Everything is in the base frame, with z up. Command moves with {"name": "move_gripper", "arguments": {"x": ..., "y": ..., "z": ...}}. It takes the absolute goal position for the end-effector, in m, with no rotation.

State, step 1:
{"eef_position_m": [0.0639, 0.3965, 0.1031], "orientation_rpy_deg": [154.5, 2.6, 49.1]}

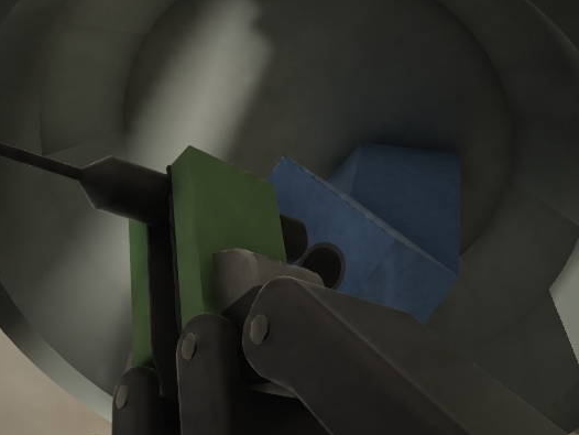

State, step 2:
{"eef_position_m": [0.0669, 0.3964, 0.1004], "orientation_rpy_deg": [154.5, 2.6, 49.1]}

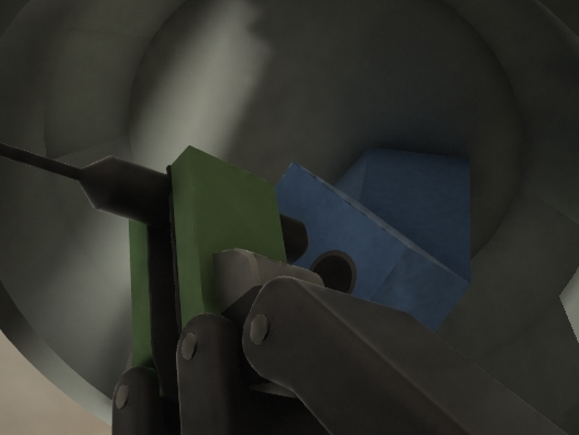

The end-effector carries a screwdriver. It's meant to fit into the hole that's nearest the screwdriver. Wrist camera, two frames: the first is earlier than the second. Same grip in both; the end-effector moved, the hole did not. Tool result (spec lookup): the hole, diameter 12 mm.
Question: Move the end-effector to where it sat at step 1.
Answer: {"name": "move_gripper", "arguments": {"x": 0.0639, "y": 0.3965, "z": 0.1031}}

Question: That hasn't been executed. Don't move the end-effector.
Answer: {"name": "move_gripper", "arguments": {"x": 0.0669, "y": 0.3964, "z": 0.1004}}
